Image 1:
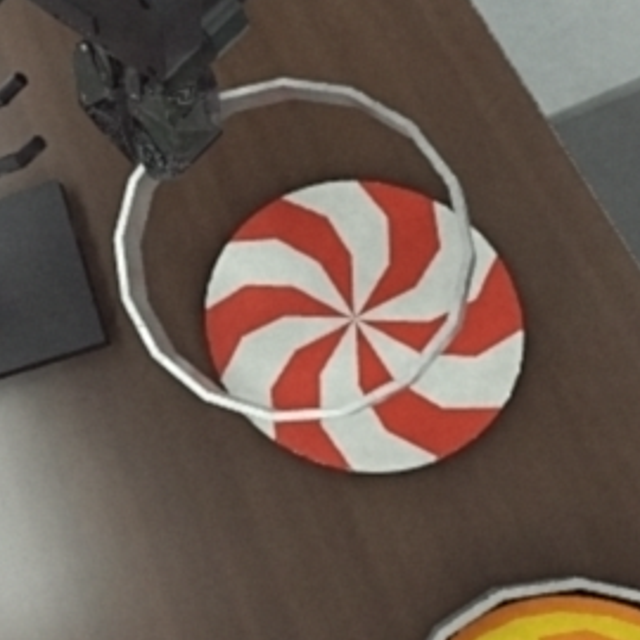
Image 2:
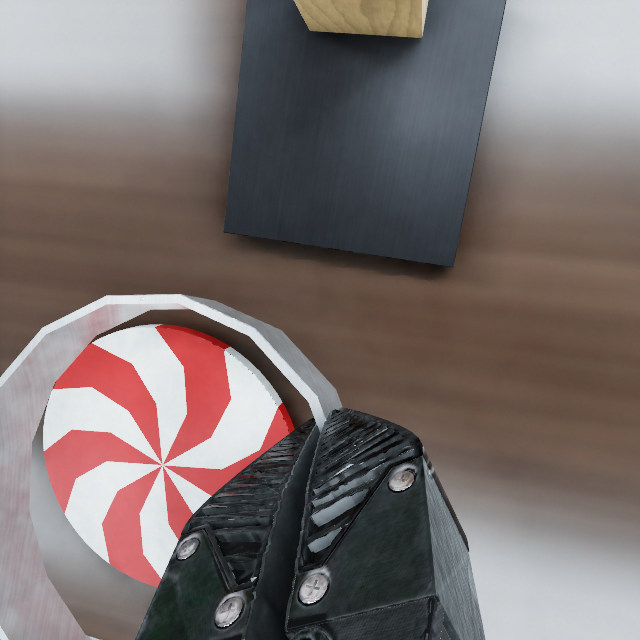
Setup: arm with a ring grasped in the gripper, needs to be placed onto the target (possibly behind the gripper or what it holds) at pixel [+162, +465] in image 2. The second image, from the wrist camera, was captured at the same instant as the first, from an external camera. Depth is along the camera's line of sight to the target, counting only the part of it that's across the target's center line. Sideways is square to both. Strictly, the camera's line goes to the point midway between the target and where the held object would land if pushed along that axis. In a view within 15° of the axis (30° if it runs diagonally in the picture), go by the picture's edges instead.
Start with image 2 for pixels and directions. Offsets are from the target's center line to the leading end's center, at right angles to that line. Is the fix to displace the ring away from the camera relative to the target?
Yes
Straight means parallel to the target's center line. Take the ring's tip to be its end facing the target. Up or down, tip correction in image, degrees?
Up 10.8°
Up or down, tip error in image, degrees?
Down 10.8°
